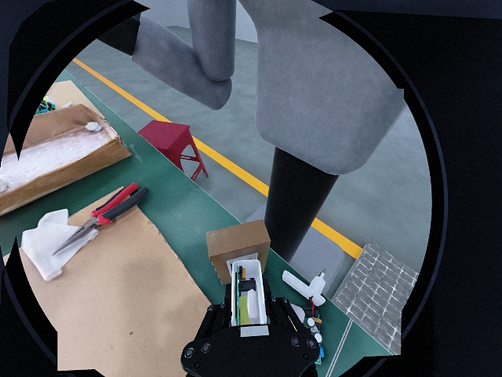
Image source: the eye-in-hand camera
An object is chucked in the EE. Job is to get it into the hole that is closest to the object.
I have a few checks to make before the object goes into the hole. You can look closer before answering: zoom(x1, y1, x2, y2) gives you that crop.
zoom(190, 240, 300, 350)
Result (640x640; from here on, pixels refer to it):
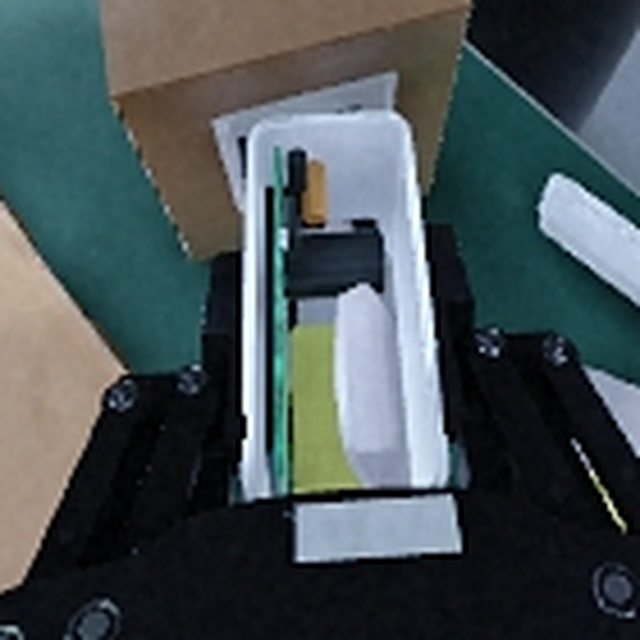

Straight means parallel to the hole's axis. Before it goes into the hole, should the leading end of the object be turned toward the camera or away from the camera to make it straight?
toward

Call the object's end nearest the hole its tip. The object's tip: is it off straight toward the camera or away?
Away, by 12°.

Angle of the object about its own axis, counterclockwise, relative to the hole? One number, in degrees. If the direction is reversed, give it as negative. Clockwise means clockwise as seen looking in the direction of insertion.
-2

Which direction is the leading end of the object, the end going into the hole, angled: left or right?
right

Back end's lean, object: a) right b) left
b

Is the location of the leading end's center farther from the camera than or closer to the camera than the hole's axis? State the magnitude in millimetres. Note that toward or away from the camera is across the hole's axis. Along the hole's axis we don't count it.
Hard to tell from this view: somewhere between 7 mm closer and 7 mm farther. A closer look or another angle would help.

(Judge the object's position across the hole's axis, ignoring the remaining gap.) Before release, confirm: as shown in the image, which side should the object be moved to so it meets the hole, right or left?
Left

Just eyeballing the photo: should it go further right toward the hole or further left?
It should go further left.
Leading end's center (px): [329, 184]
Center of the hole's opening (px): [310, 149]
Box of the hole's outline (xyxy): [224, 80, 385, 206]
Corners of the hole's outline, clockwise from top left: [224, 123], [385, 80], [378, 169], [247, 206]
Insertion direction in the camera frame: [-0.26, -0.73, 0.63]
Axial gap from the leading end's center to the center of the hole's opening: 8 mm
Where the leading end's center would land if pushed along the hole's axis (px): [320, 146]
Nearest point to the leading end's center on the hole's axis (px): [319, 188]
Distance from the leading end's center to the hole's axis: 2 mm
